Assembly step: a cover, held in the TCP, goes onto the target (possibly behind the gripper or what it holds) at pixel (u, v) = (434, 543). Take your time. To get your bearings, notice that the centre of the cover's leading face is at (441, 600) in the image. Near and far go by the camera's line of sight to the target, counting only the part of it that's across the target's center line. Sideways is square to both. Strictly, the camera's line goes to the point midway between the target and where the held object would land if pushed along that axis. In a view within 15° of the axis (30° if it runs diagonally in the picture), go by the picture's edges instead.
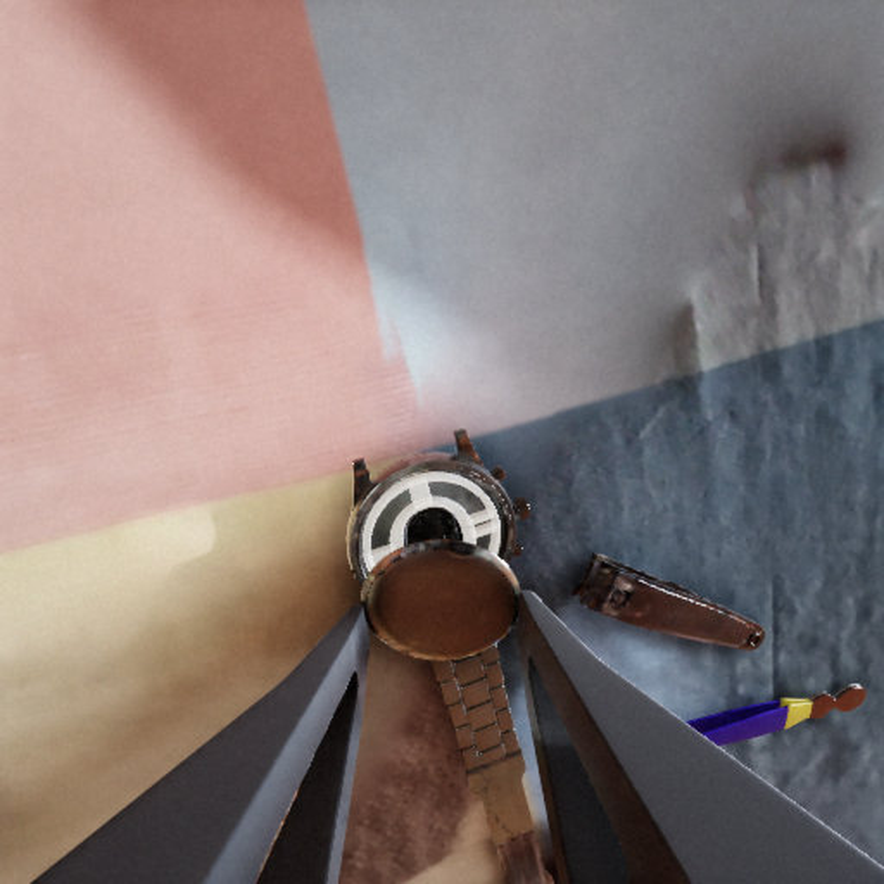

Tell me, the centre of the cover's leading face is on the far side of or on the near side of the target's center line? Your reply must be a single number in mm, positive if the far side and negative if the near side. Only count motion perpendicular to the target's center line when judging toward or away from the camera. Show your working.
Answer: Leading end at (441, 600), target at (434, 543)
Gap along the axis ≈ 6.4 mm
Pushed straight on, it lands at (435, 587)
Its miss has a component of 40.7 px to the far side
Scale that way ≈ 3.44 px/mm
Offset = 40.7 / 3.44 = 11.8 mm
So: 11.8
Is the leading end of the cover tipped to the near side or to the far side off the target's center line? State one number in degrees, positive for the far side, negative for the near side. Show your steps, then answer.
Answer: Leading end at (441, 600)
10 mm back along its center line: (441, 634)
If it were straight, that would be at (450, 626)
The difference has a component of 4.9 px to the far side
At about 3.73 px/mm, that's 4.9 / 3.73 = 1.3 mm
Its rear end leans asin(1.3 / 10) = 7° that way, so its leading end points to the near side
So: -7
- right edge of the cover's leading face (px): (518, 582)
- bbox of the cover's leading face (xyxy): [362, 537, 520, 655]
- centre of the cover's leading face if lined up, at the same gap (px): (440, 554)
